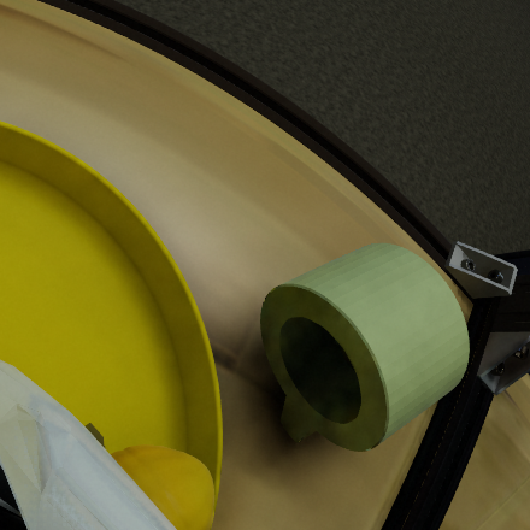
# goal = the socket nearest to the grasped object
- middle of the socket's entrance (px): (318, 371)
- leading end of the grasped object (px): (206, 470)
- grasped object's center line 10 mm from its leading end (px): (178, 489)
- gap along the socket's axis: 51.4 mm
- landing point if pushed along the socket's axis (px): (335, 388)
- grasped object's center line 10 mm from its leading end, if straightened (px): (177, 488)
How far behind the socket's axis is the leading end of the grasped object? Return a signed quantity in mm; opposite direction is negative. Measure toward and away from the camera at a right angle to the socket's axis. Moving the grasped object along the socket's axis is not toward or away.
-3.7
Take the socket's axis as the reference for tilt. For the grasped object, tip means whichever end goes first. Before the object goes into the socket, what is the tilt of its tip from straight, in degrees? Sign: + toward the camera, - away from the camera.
-3°
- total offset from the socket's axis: 8.4 mm
